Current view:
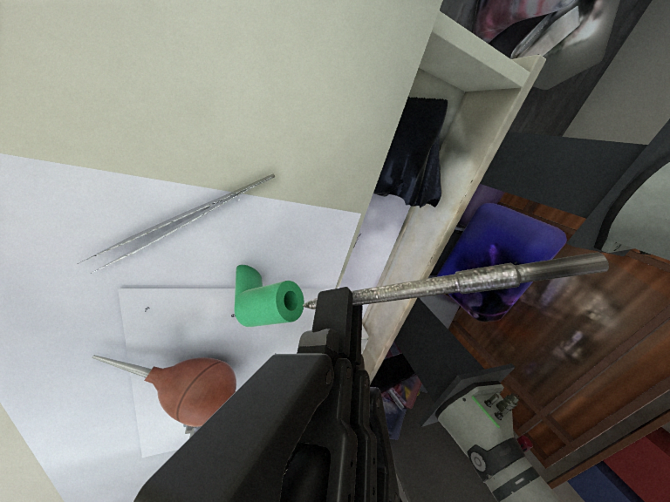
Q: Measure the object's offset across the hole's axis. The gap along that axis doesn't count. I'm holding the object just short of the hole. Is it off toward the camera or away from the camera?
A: It's off toward the camera.

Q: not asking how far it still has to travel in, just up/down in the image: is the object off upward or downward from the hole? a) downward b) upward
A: a

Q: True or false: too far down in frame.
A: True

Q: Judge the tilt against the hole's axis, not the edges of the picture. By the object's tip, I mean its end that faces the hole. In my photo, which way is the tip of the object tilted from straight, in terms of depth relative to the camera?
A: Toward the camera

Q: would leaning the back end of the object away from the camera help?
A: no

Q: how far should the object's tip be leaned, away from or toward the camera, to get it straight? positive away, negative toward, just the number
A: +5°
